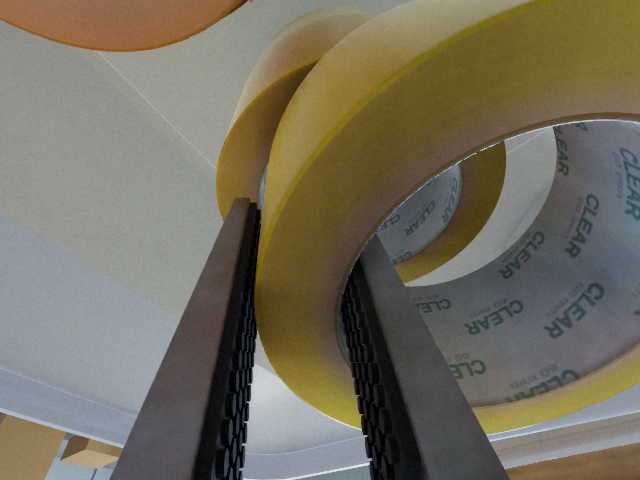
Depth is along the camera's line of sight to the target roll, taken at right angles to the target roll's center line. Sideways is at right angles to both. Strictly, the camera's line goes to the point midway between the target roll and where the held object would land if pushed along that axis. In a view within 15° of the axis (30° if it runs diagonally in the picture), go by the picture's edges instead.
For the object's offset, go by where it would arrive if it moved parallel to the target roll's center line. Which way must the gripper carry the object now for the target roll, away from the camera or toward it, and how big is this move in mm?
Away from the camera, 4.7 mm.
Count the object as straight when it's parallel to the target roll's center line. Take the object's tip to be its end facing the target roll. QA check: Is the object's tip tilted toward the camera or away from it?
The tip is tilted 7° away from the camera.
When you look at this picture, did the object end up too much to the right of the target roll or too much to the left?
right
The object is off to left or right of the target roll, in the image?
Right
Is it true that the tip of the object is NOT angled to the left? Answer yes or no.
no
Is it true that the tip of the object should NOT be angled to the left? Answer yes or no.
yes
